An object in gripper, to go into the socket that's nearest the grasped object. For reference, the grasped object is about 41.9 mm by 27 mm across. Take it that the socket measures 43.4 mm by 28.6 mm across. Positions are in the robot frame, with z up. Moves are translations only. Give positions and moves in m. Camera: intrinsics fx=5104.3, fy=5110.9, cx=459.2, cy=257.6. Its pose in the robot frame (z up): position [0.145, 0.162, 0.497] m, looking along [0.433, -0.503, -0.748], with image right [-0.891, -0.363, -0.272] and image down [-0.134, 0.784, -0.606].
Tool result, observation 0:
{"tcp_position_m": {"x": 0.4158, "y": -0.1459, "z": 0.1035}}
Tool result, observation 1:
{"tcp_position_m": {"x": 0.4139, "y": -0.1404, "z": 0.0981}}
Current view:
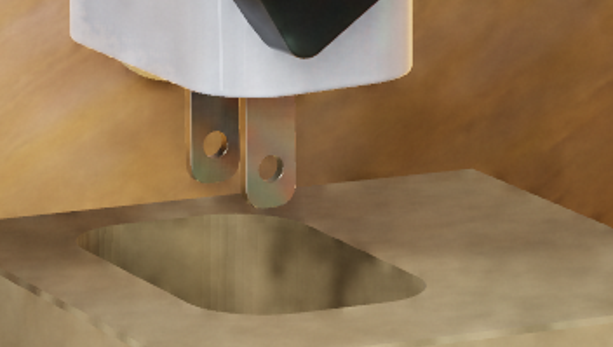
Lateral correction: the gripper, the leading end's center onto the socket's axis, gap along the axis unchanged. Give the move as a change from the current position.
{"x": -0.0012, "y": 0.0000, "z": 0.0000}
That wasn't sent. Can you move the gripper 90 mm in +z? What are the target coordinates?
{"x": 0.4139, "y": -0.1404, "z": 0.1881}
